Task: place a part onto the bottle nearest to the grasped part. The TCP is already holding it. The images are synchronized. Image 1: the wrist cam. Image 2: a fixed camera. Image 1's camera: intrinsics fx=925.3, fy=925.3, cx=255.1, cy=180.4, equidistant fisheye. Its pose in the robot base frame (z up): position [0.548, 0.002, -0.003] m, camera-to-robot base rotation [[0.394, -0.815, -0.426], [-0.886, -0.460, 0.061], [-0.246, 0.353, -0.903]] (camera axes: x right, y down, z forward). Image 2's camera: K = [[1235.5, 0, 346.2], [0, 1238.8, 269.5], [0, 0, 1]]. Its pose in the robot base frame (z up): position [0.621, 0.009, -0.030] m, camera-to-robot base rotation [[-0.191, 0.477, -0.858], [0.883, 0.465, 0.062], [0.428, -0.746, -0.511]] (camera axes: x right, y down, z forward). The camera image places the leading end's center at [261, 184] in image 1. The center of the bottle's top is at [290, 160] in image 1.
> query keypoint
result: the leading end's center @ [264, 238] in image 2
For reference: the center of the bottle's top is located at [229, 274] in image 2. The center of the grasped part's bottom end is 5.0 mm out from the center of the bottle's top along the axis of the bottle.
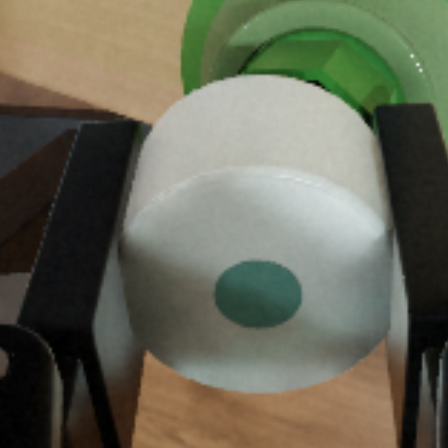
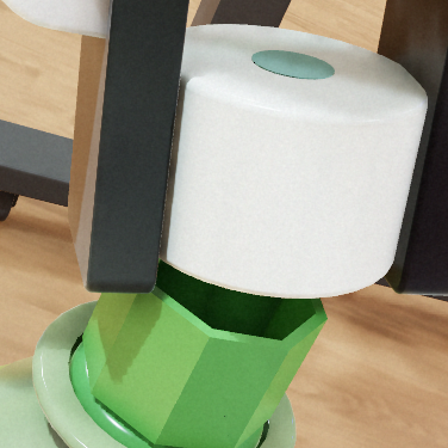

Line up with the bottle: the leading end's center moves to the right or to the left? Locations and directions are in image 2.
Left

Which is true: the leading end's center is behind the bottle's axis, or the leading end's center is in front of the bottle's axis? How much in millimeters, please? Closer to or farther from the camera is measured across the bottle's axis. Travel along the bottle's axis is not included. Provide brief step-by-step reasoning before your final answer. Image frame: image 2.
Image 2: leading end at [264, 238], bottle at [229, 274]
Image 1: leading end at [261, 184], bottle at [290, 160]
Let g be the gap along the axis, d the offset away from image 2's camera, and s the offset to the right in image 2
s ≈ 1.6 mm
In image 2 it looks 5.5 mm out along the axis: 0.83 g + 0.55 d = 5.5
In image 1 it looks 4.3 mm out along the axis: 0.39 g + 0.91 d + 0.1 s = 4.3
Solving: g = 5.0 mm, d = 2.4 mm
Answer: Behind, 2.4 mm

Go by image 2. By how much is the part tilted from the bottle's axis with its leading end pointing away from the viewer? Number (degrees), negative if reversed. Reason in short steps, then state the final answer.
If it were straight, the part would be seen about 59° from end-on
It's seen about 65° from end-on
Its back end leans 65 - 59 = 6° away from the viewer, so its leading end points toward the viewer
Answer: -6
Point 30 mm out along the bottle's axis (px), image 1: [222, 266]
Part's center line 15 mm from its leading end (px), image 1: [259, 261]
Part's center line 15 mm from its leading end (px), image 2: [285, 114]
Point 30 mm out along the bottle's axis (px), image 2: [341, 55]
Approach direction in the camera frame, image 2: [-0.43, 0.75, 0.51]
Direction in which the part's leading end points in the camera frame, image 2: [-0.18, 0.89, 0.43]
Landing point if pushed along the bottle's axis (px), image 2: [247, 271]
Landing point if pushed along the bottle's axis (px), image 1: [271, 170]
